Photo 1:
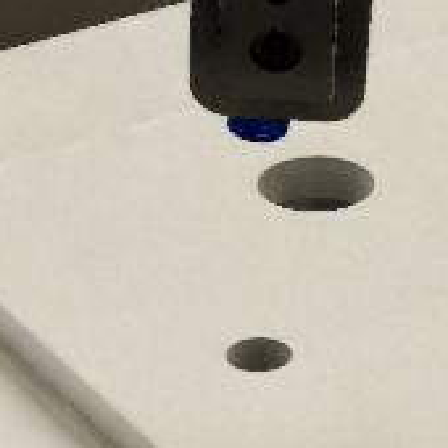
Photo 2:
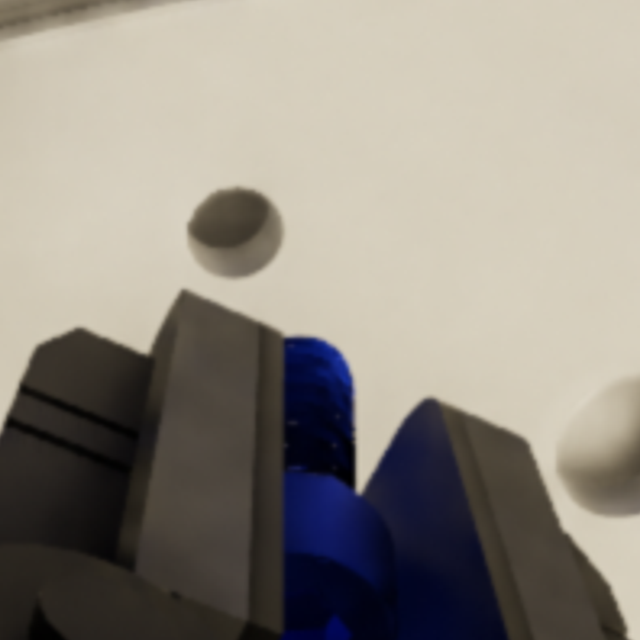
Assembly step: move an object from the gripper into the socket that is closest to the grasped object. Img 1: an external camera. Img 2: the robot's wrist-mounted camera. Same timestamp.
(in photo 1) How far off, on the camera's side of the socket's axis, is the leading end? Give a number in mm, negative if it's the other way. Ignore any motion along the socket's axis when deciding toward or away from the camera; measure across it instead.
-0.9

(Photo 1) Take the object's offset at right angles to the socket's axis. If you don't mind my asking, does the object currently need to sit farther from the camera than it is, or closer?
closer

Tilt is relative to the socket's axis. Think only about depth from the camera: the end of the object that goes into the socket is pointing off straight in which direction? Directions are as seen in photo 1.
Away from the camera

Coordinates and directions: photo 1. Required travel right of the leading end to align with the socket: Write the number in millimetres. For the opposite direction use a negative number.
-0.5

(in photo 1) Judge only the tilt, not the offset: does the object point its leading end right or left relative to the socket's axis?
left

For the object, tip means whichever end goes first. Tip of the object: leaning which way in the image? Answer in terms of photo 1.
Left
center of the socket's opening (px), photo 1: [258, 354]
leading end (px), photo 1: [257, 126]
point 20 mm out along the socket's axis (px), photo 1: [255, 222]
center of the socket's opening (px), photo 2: [234, 233]
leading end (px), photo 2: [298, 384]
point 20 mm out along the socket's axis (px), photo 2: [263, 308]
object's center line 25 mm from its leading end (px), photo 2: [288, 601]
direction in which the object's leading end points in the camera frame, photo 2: [-0.02, -0.63, 0.77]
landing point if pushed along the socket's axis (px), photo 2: [241, 240]
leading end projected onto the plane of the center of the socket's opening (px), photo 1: [262, 350]

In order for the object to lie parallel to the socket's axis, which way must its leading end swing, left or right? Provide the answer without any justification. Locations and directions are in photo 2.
left
